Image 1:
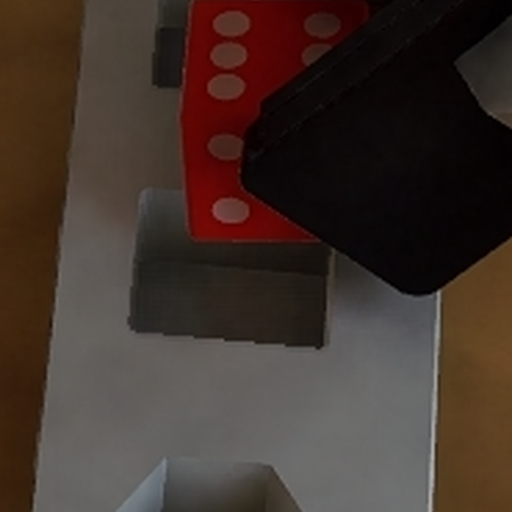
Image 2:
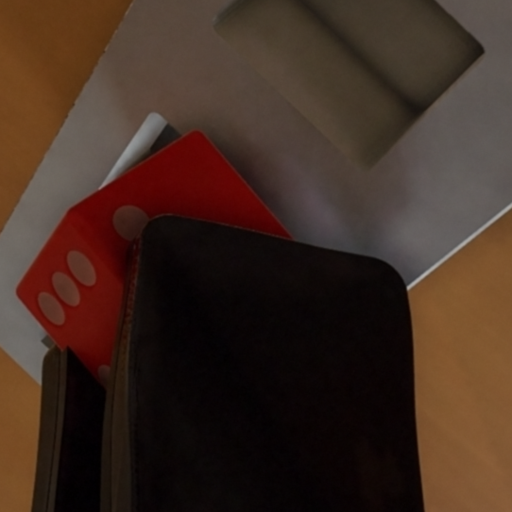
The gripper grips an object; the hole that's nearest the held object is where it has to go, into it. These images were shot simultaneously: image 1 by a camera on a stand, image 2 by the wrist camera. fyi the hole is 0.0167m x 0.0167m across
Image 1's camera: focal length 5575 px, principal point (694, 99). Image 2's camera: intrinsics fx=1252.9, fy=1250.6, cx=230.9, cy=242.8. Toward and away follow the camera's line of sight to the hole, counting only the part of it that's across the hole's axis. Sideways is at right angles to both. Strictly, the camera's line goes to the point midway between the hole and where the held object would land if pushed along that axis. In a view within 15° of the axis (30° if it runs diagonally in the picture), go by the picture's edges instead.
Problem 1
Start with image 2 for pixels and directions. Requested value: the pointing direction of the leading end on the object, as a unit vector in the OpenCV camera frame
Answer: [0.64, -0.48, 0.60]
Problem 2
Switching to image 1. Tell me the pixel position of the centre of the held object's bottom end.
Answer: (281, 182)
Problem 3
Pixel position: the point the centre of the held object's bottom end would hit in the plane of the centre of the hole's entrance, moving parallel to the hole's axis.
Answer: (278, 211)
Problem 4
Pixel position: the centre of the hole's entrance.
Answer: (234, 267)
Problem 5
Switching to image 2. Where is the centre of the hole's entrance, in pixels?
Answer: (187, 221)
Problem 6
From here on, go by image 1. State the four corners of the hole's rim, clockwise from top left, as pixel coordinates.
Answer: (140, 186), (337, 205), (329, 349), (127, 331)
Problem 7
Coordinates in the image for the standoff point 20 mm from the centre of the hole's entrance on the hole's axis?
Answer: (253, 100)
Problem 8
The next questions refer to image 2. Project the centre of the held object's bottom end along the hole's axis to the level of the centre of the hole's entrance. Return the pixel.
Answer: (246, 211)
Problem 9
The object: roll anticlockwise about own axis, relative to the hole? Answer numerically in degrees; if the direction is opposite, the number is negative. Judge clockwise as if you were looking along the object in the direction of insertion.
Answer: 0
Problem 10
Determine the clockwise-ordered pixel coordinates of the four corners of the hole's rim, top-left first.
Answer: (153, 108), (295, 244), (217, 321), (91, 200)
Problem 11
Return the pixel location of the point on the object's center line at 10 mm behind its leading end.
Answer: (140, 294)
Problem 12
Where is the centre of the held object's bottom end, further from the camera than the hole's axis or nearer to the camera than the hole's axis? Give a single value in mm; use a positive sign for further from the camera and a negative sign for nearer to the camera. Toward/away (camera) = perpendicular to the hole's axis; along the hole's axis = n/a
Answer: -7
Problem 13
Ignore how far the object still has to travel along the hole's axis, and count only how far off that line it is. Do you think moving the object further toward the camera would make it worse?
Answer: Yes
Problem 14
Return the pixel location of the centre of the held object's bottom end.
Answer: (222, 235)
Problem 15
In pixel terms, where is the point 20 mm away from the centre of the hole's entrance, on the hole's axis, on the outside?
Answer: (42, 360)
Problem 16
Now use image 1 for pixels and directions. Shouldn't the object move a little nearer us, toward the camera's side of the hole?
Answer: Yes
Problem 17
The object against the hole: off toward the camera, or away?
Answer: away
